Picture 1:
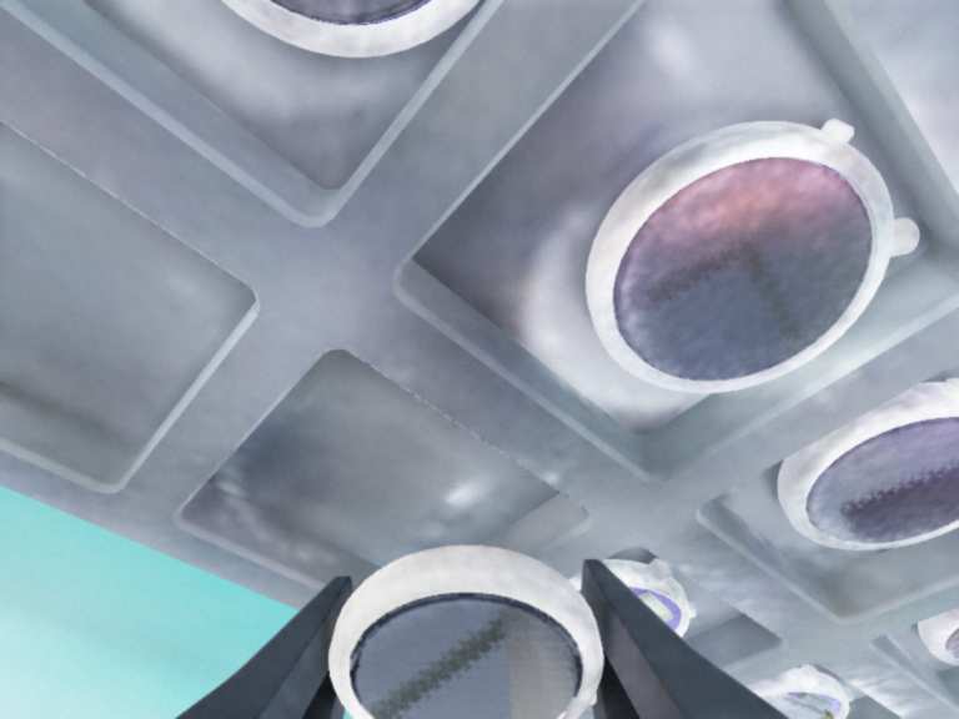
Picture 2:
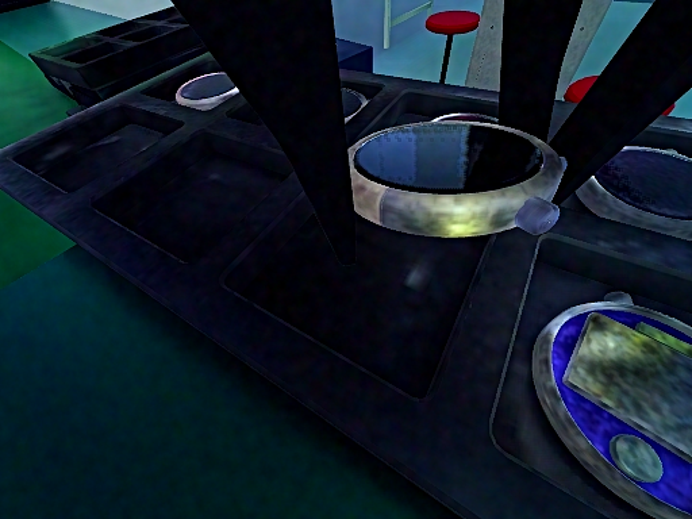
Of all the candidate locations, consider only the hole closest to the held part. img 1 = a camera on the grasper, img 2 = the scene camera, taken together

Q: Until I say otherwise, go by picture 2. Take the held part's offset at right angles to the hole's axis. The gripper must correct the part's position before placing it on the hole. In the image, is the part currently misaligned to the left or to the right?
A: To the right
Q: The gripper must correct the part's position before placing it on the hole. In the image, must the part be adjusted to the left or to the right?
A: To the left
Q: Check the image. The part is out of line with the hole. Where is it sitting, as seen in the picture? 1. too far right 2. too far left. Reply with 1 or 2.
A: 1
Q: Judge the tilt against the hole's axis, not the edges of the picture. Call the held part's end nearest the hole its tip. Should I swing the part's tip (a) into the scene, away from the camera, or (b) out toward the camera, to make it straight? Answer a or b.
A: a
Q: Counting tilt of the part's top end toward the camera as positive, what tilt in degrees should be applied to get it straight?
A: 12°
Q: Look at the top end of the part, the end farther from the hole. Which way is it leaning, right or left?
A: Left
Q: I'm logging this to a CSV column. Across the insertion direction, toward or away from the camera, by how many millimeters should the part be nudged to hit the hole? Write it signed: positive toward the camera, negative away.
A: 3.3
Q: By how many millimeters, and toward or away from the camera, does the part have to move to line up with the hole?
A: 3.3 mm toward the camera.
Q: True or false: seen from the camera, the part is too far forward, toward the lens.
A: False
